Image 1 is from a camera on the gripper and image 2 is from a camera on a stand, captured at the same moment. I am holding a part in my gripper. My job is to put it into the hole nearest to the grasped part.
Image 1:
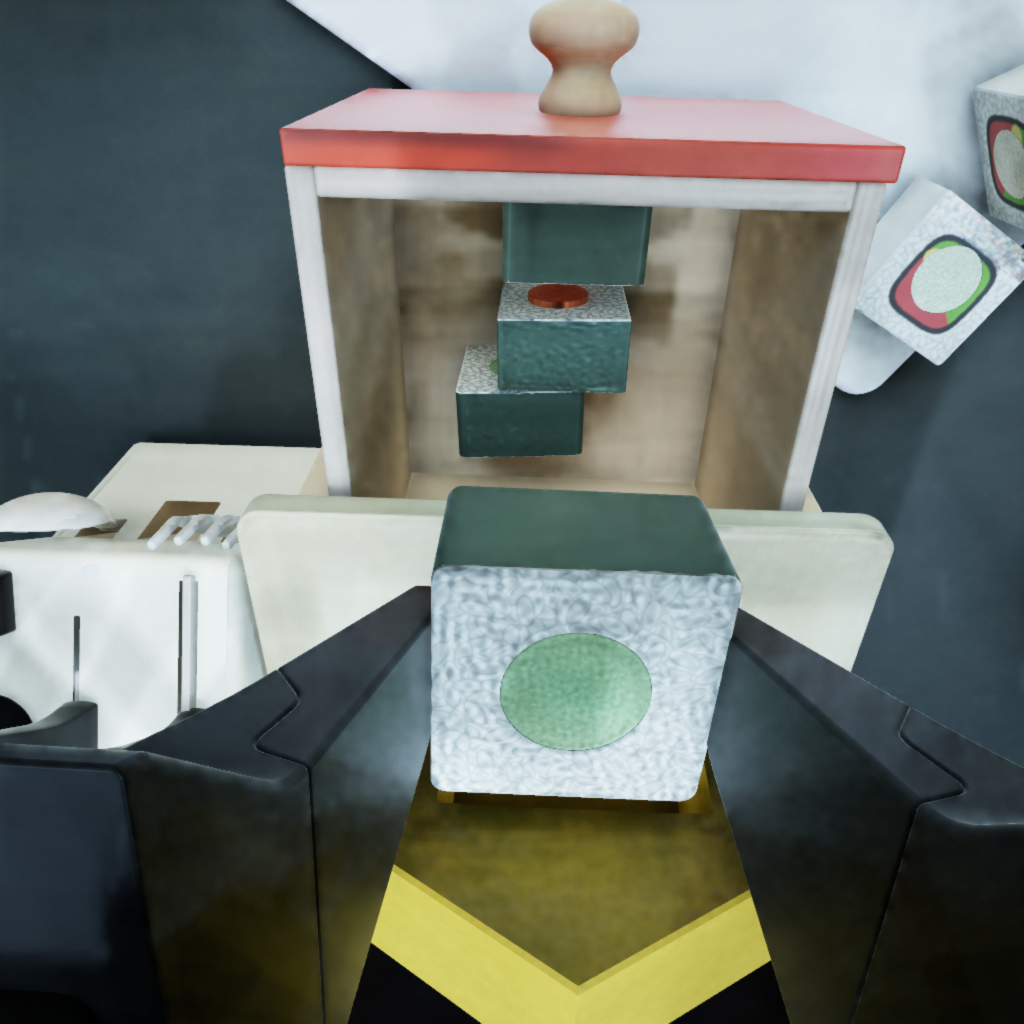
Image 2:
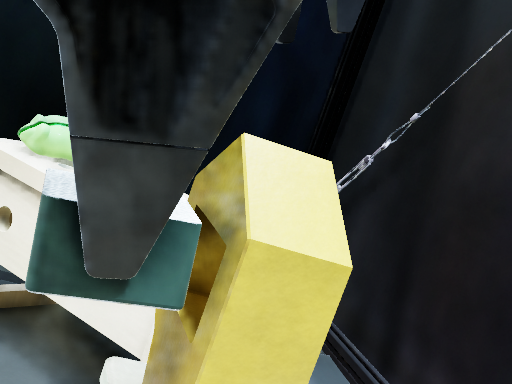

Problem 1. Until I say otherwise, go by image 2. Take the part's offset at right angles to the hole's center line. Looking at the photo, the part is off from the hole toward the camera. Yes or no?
Yes
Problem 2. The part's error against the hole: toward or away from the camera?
Toward
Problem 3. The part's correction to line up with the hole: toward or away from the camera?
Away
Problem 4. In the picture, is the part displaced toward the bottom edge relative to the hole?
No
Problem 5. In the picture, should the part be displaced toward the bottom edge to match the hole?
Yes
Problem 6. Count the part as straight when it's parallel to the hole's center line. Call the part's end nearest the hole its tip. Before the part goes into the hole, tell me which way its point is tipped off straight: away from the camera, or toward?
Toward
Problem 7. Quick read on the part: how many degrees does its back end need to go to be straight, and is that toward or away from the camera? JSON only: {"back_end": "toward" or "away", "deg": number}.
{"back_end": "toward", "deg": 3.0}
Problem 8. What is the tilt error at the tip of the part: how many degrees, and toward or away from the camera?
3.0° toward the camera
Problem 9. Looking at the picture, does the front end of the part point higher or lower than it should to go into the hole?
higher
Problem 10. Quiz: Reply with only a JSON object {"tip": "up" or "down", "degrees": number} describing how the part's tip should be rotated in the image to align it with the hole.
{"tip": "down", "degrees": 6.0}
